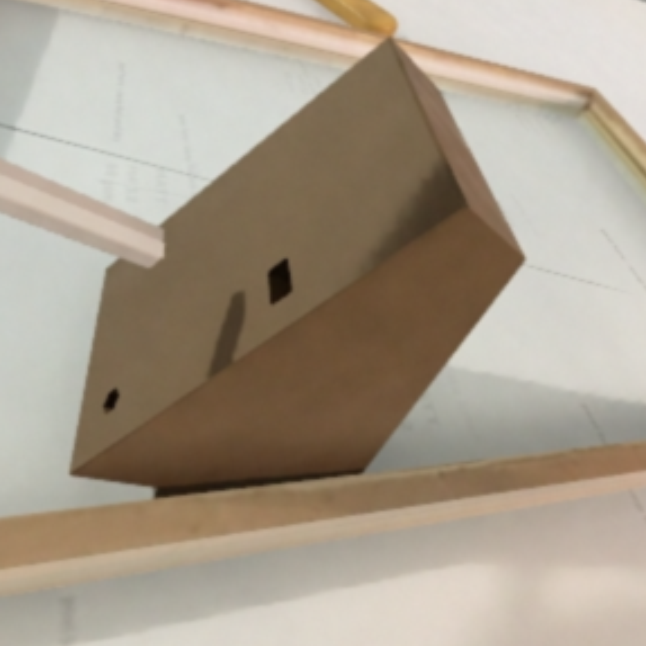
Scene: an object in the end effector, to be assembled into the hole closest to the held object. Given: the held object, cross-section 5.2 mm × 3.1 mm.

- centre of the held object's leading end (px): [157, 248]
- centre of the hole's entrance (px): [279, 281]
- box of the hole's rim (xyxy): [267, 256, 292, 306]
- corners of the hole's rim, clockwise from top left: [267, 271], [288, 256], [292, 291], [270, 306]
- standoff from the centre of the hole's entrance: 14 mm
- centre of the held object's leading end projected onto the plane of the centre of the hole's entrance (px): [240, 287]

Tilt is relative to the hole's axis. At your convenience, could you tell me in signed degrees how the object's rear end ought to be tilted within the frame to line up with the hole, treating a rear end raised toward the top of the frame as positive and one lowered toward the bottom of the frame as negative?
+3°

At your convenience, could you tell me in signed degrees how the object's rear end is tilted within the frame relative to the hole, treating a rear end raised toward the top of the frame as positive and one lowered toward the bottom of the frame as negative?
-3°

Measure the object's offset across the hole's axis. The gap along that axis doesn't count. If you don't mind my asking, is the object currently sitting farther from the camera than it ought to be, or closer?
farther

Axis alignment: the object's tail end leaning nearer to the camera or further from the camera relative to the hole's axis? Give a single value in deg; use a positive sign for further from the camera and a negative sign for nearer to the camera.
+2

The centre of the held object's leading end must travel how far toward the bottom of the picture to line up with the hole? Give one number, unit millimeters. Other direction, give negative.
-3

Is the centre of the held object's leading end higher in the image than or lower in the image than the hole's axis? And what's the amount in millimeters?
lower, 3 mm
